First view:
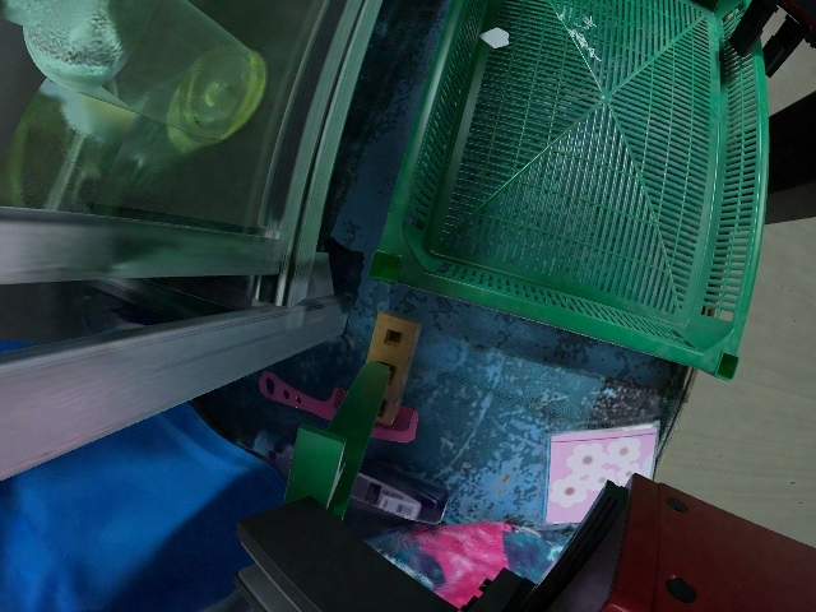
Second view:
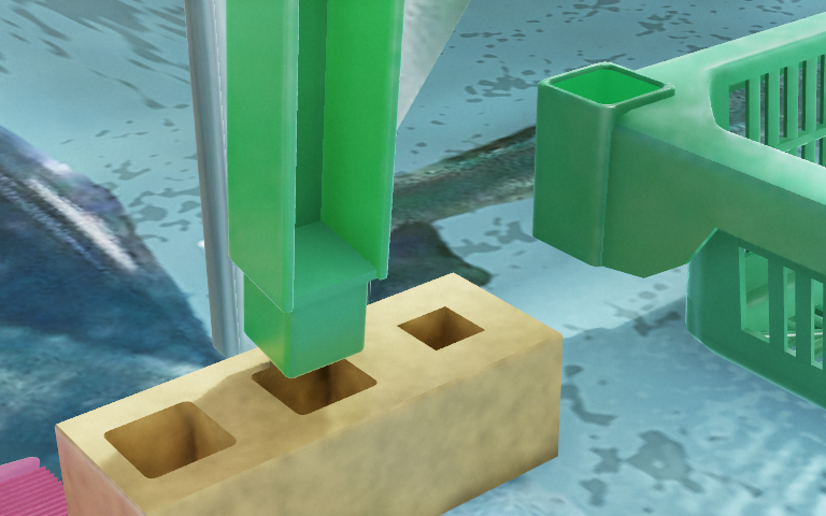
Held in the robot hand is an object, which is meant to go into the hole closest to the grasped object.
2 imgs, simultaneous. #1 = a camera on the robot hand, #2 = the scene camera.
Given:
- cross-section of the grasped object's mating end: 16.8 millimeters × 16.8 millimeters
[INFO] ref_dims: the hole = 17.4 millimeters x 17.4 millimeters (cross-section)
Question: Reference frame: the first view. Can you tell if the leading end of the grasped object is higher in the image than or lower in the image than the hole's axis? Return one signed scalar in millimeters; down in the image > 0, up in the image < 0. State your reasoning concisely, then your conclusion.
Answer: Leading end at (377,372), hole at (383,373)
Gap along the axis ≈ 5.4 mm
Pushed straight in, it lands at (379,370)
Its miss has a component of 2.3 px up in the image
Scale that way ≈ 1.19 px/mm
Offset = 2.3 / 1.19 = 1.9 mm
Answer: -1.9

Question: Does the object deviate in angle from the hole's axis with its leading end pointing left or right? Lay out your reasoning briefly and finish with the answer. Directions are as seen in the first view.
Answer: Leading end at (377,372)
50 mm back along its center line: (366,395)
If it were straight, that would be at (356,391)
The difference has a component of 9.9 px right
At about 1.43 px/mm, that's 9.9 / 1.43 = 6.9 mm
Its tail end leans asin(6.9 / 50) = 8° that way, so its leading end points left
Answer: left

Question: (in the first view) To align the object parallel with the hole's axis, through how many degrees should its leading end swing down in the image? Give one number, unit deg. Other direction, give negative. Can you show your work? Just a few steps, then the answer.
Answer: Leading end at (377,372)
50 mm back along its center line: (366,395)
If it were straight, that would be at (356,391)
The difference has a component of 4.2 px down in the image
At about 1.41 px/mm, that's 4.2 / 1.41 = 3.0 mm
Its tail end leans asin(3.0 / 50) = 3° that way, so its leading end points up in the image
Answer: 3

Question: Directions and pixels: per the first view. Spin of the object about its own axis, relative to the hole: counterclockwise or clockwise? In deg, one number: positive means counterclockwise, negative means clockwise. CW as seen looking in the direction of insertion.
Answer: -3
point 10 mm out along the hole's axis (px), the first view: (380,376)
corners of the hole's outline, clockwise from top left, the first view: (376,359), (396,366), (391,386), (371,379)
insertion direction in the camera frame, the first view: [0.20, -0.08, 0.98]
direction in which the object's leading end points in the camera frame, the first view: [0.06, -0.14, 0.99]
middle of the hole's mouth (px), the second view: (313,379)
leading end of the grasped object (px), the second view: (303,343)
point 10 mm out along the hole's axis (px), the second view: (311,332)
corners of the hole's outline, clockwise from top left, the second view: (247,376), (325,345), (380,383), (301,416)
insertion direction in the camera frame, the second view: [0.01, 0.89, 0.46]
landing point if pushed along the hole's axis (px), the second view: (305,368)

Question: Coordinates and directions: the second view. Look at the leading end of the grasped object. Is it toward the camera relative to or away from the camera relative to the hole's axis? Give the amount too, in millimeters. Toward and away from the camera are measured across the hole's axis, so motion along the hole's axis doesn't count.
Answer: away, 3.9 mm

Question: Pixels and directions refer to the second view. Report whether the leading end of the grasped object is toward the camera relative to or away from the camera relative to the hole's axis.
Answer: away
